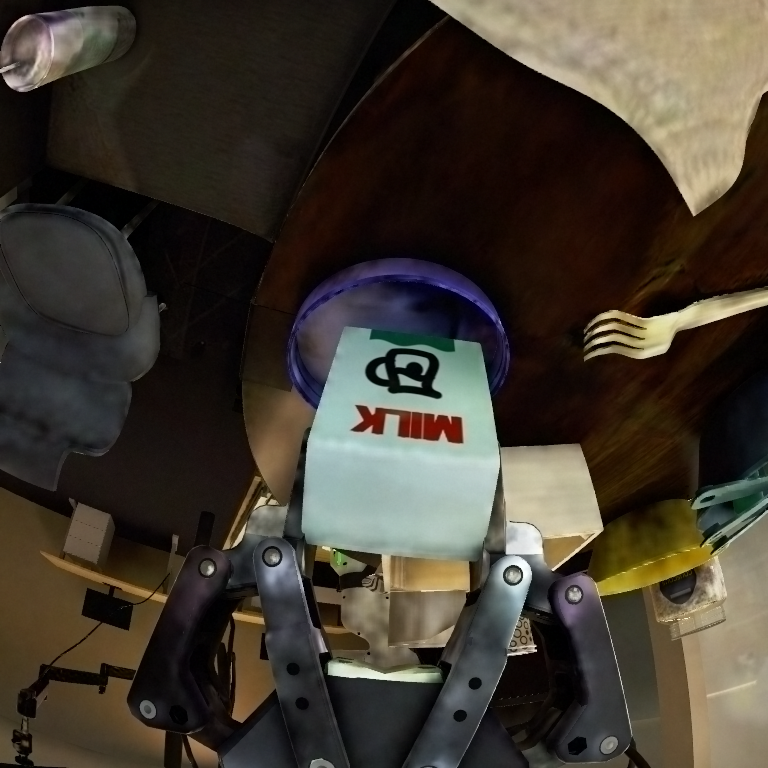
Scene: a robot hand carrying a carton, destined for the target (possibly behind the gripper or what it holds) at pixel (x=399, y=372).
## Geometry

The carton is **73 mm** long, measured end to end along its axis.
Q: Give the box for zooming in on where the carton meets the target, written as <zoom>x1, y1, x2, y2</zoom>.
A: <zoom>140, 120, 600, 580</zoom>
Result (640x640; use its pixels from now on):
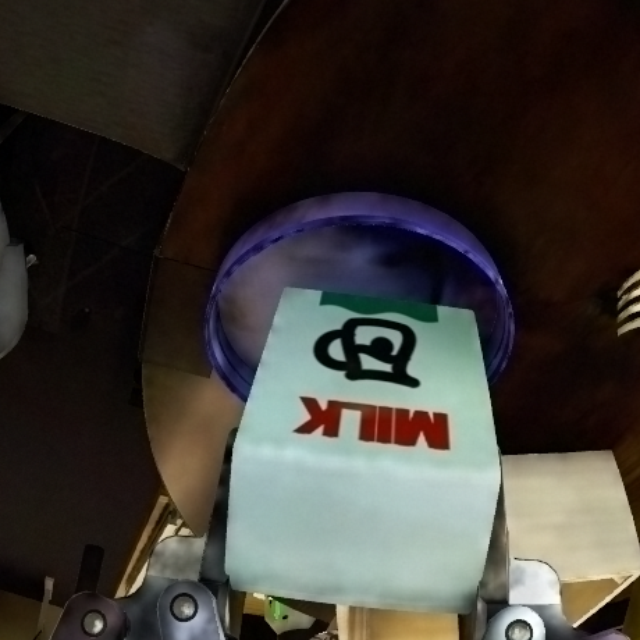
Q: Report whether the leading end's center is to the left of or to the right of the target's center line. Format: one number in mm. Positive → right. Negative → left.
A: 3.0
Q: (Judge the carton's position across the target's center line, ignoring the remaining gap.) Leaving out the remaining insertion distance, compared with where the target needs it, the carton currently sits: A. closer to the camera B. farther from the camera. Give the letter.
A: A
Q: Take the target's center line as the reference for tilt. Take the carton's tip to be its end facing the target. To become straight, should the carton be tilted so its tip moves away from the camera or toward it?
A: It should be tilted so its tip moves toward the camera.
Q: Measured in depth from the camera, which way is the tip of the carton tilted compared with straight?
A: Away from the camera
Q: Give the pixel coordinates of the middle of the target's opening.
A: (360, 351)
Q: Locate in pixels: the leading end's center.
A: (371, 367)
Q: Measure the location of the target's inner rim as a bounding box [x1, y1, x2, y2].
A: [209, 224, 508, 436]
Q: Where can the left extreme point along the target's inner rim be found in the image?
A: (211, 356)
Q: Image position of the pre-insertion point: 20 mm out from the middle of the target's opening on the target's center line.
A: (361, 403)
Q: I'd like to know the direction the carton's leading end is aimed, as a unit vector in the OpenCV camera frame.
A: [0.08, -0.65, 0.75]
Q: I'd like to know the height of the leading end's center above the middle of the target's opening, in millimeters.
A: 8.7 mm
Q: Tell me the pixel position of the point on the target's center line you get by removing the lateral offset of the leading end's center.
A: (360, 373)
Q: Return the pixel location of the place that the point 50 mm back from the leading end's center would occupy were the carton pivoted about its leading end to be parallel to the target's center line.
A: (376, 527)
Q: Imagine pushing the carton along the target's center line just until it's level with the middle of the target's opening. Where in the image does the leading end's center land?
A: (370, 345)
